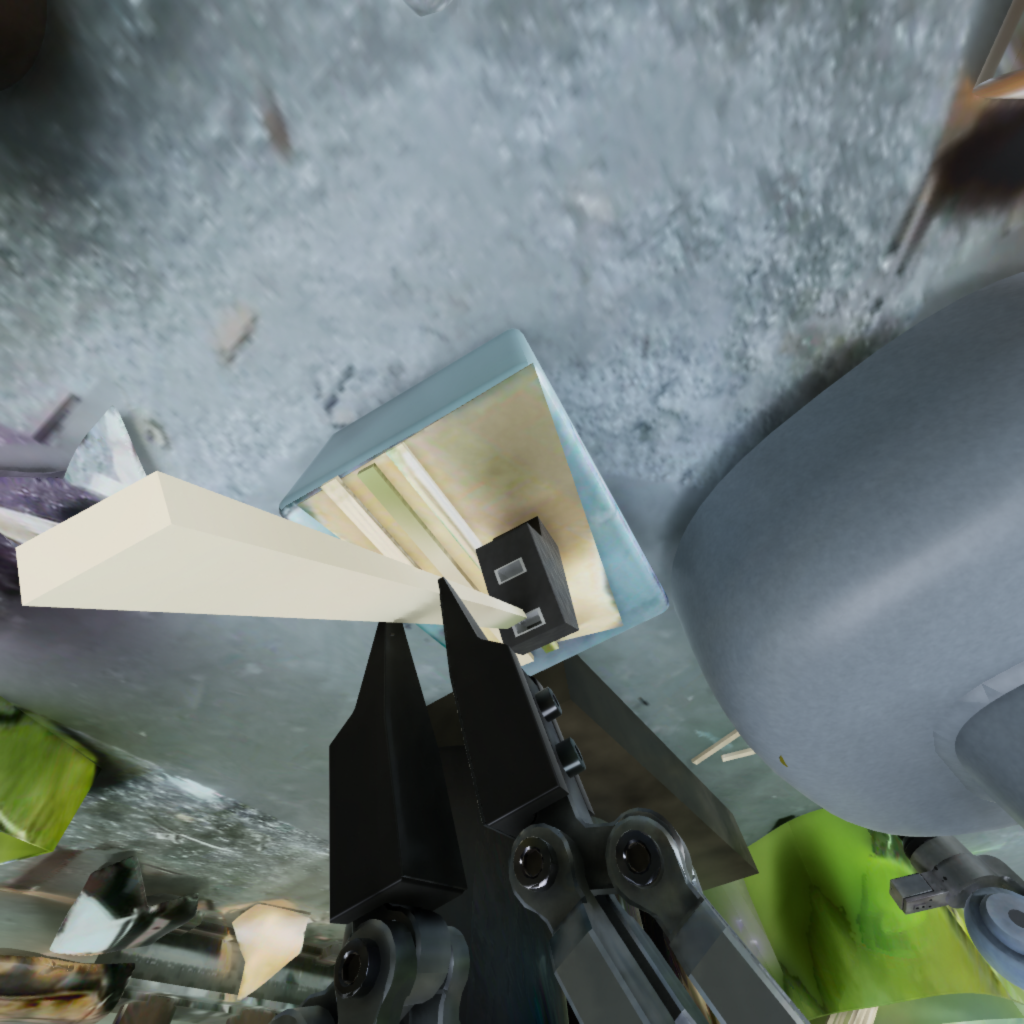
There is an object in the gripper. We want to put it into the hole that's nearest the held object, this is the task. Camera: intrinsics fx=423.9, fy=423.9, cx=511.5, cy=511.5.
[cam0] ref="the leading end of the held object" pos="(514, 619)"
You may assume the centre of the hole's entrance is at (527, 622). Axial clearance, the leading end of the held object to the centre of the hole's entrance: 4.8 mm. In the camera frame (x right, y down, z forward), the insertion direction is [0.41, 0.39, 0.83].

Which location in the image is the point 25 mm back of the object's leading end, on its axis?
(508, 617)

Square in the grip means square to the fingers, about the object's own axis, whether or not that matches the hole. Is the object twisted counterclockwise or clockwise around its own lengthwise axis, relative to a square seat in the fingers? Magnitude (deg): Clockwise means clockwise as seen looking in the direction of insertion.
counterclockwise, 0.1 degrees

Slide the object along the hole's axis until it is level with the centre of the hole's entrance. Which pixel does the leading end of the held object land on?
(517, 620)

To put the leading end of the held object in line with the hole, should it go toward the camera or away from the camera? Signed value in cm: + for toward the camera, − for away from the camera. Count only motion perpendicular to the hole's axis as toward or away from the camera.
0.65

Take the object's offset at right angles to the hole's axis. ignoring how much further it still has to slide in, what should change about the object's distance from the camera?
make it closer

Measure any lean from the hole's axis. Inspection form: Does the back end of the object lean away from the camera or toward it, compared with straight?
The back end leans 17.0° toward the camera.

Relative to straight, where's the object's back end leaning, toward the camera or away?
It's leaning toward the camera.

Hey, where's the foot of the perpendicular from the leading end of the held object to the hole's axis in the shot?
(524, 620)

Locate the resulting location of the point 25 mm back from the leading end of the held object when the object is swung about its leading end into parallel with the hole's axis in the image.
(497, 611)

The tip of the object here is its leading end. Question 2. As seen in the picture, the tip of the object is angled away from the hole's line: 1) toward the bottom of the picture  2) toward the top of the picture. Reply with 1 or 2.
2

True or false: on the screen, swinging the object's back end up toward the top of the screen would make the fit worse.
False

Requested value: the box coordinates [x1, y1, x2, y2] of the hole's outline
[513, 609, 542, 634]

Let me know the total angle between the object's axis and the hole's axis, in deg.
17.1 degrees
